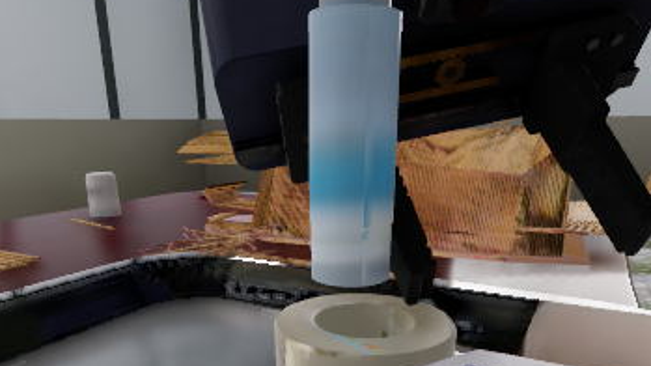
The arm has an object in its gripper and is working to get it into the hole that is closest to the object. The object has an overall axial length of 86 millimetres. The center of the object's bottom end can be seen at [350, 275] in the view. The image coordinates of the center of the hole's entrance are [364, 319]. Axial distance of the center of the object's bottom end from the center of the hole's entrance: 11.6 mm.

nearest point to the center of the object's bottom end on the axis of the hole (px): [365, 278]

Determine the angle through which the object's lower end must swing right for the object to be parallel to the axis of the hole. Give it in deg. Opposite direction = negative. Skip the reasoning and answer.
0
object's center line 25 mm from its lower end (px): [352, 181]
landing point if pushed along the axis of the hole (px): [349, 315]
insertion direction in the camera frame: [0.00, 0.94, 0.34]
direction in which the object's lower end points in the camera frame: [0.00, 0.94, 0.33]
